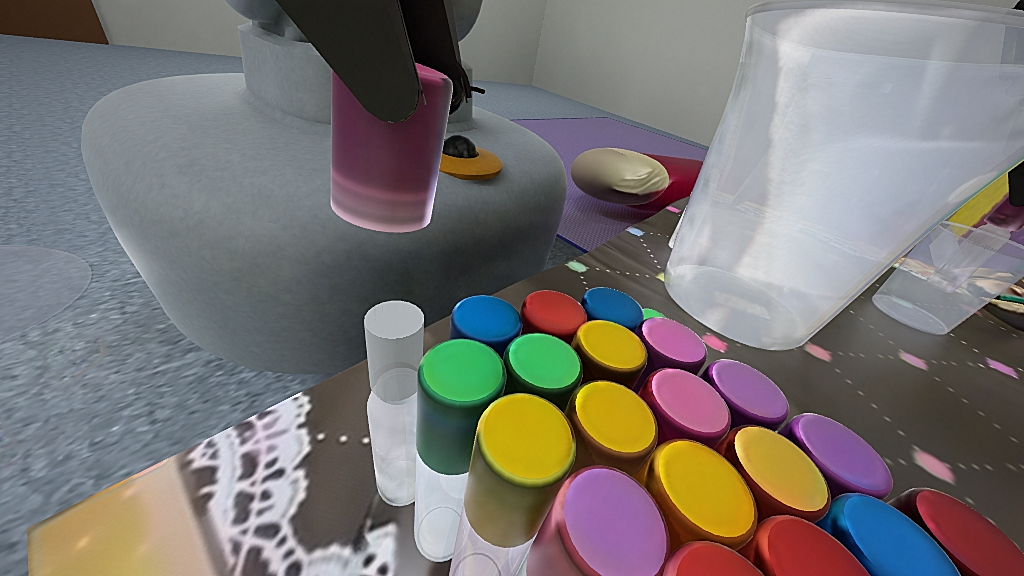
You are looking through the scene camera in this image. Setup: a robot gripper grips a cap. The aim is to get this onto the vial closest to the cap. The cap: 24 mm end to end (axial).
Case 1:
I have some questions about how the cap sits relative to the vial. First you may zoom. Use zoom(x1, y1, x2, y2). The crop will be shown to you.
zoom(180, 80, 570, 470)
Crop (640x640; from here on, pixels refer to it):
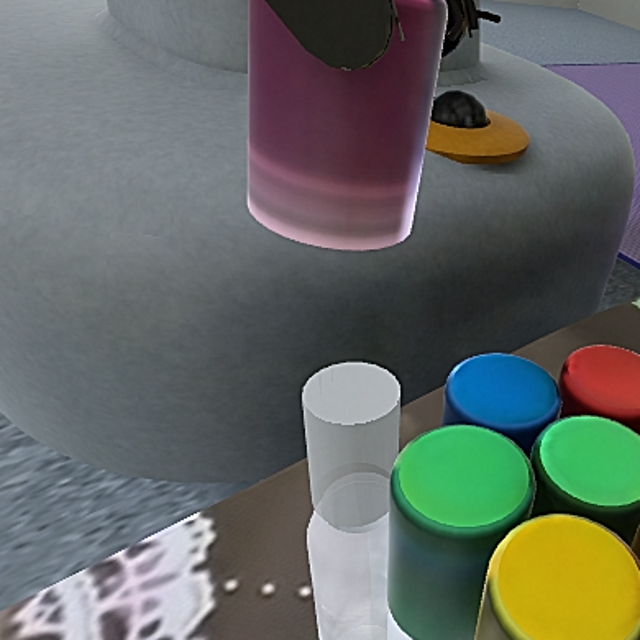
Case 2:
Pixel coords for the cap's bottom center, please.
(333,213)
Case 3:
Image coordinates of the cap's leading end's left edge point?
(247,201)
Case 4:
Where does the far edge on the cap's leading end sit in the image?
(333,182)
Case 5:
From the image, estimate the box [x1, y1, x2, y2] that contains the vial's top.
[302, 362, 400, 424]
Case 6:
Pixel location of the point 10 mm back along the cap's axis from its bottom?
(342,122)
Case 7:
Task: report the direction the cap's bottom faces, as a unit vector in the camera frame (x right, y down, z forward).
[-0.28, 0.80, 0.54]
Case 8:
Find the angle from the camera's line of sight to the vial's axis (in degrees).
48°
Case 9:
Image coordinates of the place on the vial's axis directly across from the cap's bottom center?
(347,217)
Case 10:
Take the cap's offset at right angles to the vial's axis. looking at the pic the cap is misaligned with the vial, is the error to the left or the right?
to the left
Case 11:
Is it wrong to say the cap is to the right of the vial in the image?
Yes
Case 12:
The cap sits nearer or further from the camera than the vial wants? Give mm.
Further, 0.9 mm.
